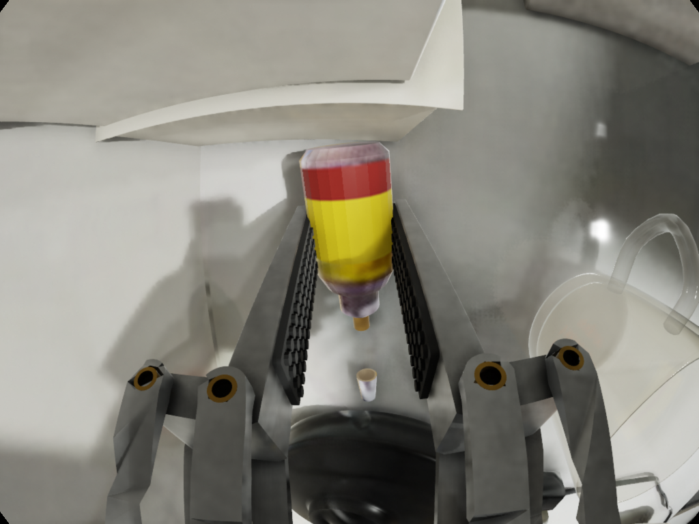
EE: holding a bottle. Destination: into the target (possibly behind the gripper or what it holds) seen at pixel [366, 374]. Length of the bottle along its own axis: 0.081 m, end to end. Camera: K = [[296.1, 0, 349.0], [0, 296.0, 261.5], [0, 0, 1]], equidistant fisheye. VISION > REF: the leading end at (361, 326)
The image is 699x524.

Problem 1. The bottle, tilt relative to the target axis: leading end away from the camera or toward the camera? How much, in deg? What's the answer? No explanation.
Away, 8 degrees
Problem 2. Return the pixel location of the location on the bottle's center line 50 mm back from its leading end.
(351, 223)
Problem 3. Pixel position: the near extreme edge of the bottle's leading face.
(362, 331)
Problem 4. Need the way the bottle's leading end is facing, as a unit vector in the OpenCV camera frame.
[0.10, 0.90, 0.43]
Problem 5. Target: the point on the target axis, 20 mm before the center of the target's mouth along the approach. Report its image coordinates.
(363, 343)
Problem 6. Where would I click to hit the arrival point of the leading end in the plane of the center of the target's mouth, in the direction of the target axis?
(366, 374)
